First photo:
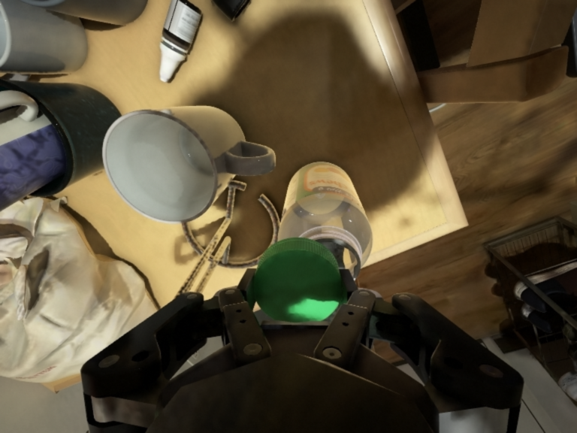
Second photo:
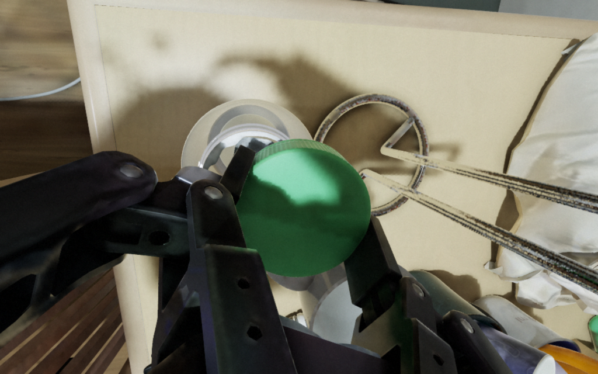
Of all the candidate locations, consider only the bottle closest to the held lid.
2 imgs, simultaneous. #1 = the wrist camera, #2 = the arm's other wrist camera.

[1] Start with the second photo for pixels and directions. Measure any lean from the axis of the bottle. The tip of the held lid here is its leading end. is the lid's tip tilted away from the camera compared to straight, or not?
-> no

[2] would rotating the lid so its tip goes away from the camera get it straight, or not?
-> yes

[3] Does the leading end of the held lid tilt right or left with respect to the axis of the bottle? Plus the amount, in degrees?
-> right, 6 deg

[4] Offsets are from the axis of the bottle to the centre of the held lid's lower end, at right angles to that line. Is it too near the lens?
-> No

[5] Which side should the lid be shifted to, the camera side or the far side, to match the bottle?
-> The camera side, 13.8 mm.
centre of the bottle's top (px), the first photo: [326, 266]
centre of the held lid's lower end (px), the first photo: [297, 274]
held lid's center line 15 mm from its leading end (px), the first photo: [297, 287]
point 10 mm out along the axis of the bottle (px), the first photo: [327, 275]
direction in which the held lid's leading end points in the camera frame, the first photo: [0.06, -0.33, 0.94]
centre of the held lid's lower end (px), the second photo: [297, 200]
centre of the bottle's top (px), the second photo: [254, 182]
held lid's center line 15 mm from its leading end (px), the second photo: [300, 214]
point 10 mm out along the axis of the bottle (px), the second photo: [255, 188]
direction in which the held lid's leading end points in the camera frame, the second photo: [-0.10, -0.35, 0.93]
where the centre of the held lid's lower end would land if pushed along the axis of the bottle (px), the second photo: [295, 197]
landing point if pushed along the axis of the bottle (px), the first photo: [298, 269]

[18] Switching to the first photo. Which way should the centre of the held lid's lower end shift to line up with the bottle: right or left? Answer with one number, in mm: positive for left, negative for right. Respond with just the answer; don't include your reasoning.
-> -20.9

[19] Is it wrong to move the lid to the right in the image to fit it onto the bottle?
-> No
